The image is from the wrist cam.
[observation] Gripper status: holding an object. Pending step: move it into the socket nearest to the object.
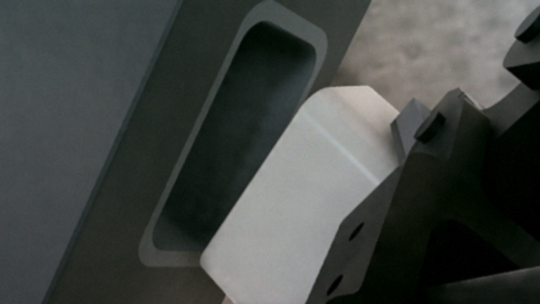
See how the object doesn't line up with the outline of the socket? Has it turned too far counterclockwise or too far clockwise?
counterclockwise
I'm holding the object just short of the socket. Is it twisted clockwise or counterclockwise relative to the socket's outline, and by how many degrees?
Counterclockwise, 12 degrees.
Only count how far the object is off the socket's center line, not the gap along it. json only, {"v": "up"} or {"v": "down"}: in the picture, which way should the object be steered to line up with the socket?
{"v": "up"}
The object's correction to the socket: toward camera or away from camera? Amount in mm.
Toward camera, 9 mm.
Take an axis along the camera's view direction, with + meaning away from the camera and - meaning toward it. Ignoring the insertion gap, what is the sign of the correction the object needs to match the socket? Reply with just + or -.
-
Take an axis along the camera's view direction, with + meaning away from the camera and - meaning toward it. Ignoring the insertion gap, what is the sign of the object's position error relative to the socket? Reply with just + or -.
+
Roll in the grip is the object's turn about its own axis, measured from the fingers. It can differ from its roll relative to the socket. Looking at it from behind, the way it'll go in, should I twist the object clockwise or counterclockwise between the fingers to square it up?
clockwise
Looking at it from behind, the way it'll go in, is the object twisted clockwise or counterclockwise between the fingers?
counterclockwise
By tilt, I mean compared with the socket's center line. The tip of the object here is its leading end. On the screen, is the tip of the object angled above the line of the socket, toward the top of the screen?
Yes
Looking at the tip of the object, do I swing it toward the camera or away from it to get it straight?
Away
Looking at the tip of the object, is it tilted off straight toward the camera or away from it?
Toward
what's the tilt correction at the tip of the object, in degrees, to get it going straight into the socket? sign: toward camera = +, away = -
-9°
